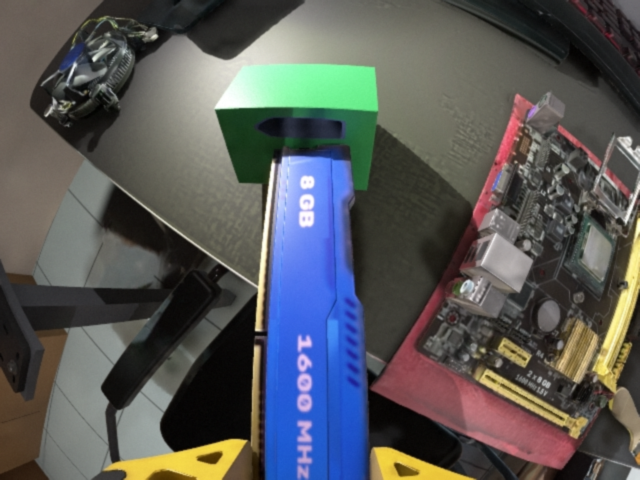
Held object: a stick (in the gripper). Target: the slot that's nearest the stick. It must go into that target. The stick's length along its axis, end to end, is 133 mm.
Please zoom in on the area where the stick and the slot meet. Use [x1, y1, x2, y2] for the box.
[120, 70, 500, 450]
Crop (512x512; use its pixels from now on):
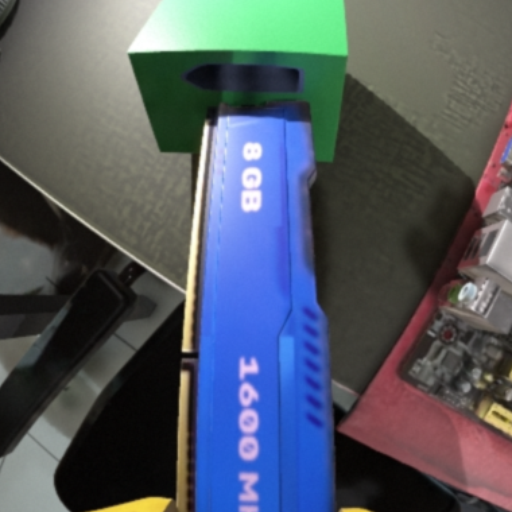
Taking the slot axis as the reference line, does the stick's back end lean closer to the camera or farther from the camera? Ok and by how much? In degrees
0°
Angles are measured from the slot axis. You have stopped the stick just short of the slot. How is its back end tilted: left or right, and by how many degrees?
Right, 7°
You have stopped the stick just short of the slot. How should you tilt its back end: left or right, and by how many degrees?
Left, 7°
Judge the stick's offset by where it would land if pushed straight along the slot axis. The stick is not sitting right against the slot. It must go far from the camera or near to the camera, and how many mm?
Near to the camera, by 6.9 mm.
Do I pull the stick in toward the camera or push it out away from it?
Pull it in toward the camera, 6.9 mm.
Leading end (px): [257, 105]
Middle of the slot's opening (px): [240, 78]
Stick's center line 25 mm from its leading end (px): [256, 165]
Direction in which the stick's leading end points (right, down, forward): [-0.01, -0.87, 0.49]
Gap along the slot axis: 3.7 mm
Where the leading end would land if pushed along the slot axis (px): [258, 98]
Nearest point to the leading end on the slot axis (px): [238, 85]
